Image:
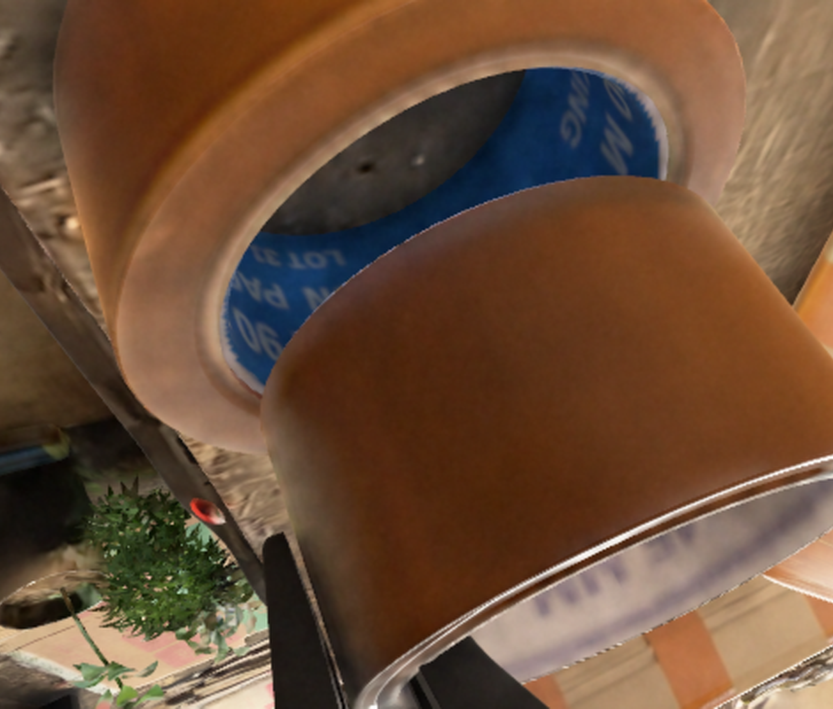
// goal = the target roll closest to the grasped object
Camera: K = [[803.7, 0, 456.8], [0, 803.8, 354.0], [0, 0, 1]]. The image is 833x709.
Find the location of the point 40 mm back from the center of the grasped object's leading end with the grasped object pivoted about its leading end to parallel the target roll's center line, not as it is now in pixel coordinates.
[614, 558]
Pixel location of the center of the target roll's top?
[459, 276]
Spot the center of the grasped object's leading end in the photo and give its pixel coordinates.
[501, 359]
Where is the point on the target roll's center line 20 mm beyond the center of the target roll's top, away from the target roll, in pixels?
[514, 373]
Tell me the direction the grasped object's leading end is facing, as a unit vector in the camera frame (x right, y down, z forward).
[-0.36, -0.80, 0.48]
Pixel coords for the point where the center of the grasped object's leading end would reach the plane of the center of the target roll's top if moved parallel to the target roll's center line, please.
[484, 328]
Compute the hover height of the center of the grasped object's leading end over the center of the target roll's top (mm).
7.2 mm
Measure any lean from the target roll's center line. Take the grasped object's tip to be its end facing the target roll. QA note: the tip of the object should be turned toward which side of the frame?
Left
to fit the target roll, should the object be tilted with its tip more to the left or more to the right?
left
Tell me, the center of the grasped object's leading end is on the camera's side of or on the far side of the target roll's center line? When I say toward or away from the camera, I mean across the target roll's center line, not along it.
Far side
